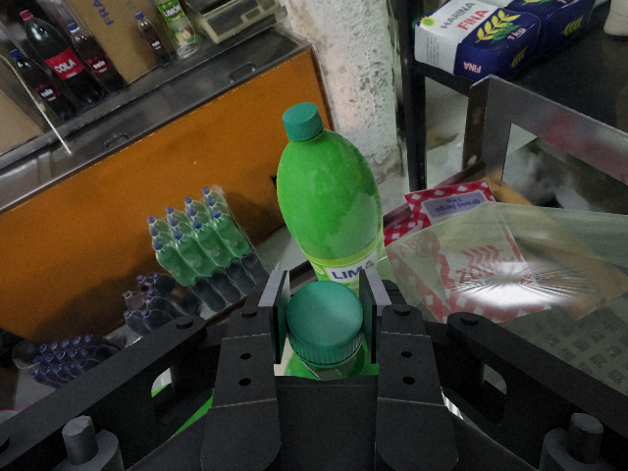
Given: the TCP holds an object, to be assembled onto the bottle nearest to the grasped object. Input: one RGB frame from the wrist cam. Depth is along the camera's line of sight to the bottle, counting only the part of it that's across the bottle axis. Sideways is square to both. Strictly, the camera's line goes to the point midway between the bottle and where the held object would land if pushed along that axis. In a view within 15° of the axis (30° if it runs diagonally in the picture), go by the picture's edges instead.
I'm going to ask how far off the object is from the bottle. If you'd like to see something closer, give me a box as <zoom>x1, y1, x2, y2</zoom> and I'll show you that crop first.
<zoom>250, 240, 410, 400</zoom>
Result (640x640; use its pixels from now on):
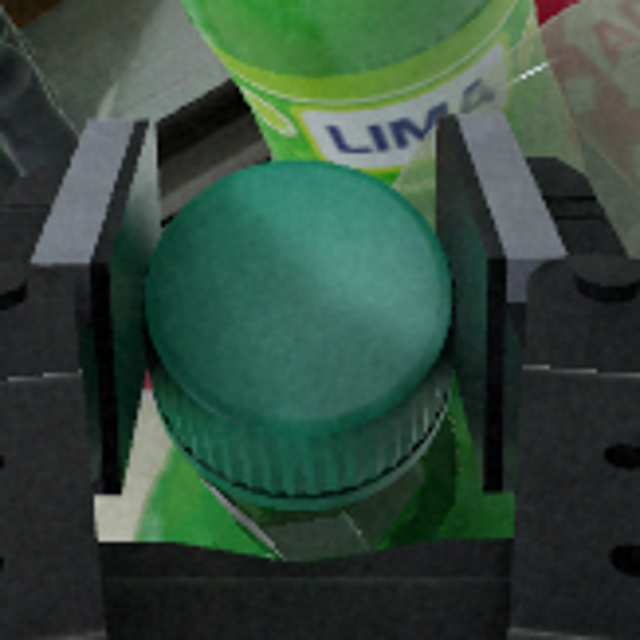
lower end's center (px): [300, 361]
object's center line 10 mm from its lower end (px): [299, 316]
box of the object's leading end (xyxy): [151, 230, 451, 511]
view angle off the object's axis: 26°
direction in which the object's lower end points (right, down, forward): [0.04, 0.65, 0.76]
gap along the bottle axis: 0.019 m
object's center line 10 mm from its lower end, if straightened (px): [276, 319]
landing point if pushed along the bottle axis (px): [340, 430]
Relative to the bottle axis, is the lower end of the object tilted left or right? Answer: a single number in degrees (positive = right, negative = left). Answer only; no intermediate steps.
-12
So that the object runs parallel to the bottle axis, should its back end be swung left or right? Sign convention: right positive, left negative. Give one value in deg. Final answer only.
-12
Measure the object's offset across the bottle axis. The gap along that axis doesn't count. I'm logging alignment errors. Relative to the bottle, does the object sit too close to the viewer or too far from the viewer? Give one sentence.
It sits too close to the viewer.
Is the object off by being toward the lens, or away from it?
Toward the lens, 4 mm.
